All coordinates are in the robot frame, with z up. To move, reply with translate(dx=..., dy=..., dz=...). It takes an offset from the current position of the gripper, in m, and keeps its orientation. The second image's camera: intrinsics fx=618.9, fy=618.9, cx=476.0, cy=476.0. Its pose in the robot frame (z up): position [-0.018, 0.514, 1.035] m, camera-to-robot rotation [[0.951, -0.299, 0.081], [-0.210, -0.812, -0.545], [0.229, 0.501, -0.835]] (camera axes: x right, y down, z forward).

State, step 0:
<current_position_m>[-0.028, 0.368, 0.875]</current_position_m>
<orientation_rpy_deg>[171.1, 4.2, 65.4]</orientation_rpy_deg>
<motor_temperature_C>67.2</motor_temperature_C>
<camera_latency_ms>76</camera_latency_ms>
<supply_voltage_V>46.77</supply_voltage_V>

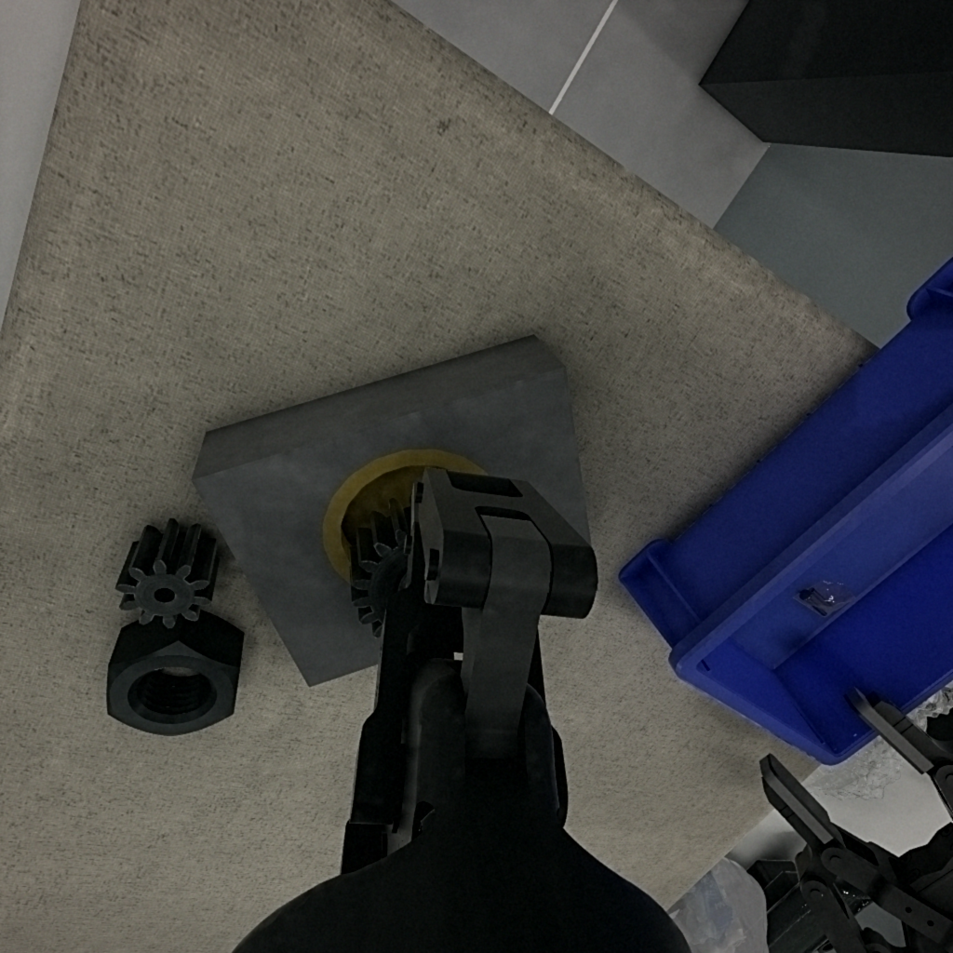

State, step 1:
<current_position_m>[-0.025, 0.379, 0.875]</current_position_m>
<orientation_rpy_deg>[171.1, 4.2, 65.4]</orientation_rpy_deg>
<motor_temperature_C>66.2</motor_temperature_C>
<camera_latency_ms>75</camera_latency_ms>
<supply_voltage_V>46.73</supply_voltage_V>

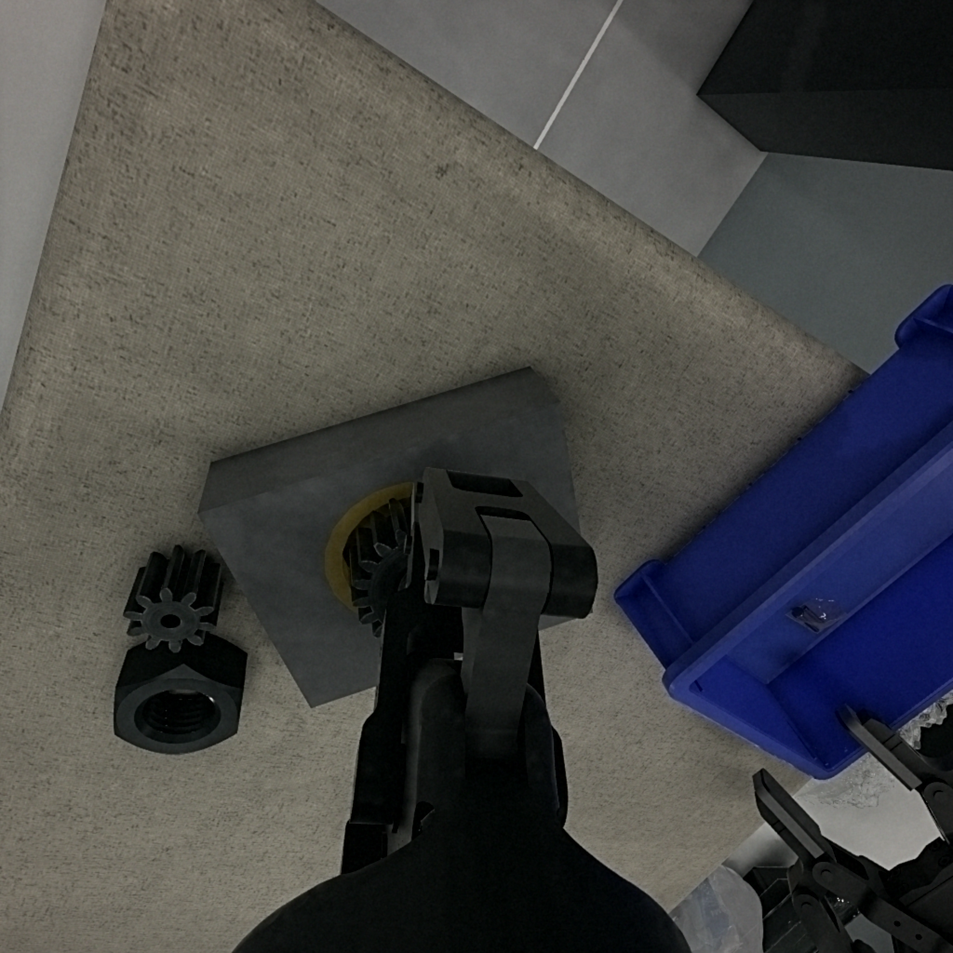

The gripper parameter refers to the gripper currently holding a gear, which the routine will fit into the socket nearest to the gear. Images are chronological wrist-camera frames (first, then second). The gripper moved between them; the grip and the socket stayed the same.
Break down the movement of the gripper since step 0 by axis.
[0.003, 0.011, 0.000]
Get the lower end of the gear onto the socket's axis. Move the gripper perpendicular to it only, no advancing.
translate(dx=-0.003, dy=-0.003, dz=0.000)
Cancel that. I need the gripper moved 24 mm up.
translate(dx=0.000, dy=0.000, dz=0.024)
